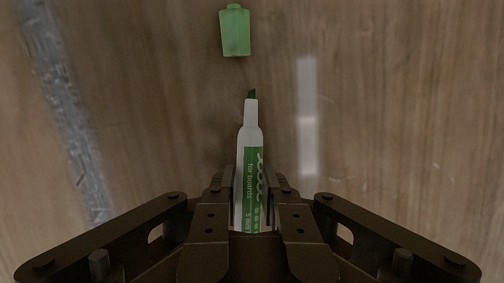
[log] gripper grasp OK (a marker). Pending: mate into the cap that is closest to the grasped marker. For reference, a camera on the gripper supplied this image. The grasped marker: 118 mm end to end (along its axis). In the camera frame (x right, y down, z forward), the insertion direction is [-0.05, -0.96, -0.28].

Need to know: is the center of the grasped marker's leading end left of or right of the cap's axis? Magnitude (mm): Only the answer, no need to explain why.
right, 8.4 mm
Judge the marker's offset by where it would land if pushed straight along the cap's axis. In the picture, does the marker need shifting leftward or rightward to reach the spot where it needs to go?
It needs shifting leftward.
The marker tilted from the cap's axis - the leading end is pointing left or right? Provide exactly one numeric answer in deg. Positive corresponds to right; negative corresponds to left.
5
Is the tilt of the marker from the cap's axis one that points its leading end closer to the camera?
no
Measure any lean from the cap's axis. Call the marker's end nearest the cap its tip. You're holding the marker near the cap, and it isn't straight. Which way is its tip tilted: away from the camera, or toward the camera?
away
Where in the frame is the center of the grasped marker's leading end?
[252, 88]
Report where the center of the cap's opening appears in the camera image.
[236, 55]
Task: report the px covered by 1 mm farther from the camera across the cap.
0.1
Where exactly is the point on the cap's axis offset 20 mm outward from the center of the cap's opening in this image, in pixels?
[239, 90]
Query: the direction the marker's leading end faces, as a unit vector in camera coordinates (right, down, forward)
[0.03, -1.00, -0.10]
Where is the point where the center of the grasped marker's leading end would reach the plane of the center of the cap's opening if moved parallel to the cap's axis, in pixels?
[251, 54]
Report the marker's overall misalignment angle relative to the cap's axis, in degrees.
12°
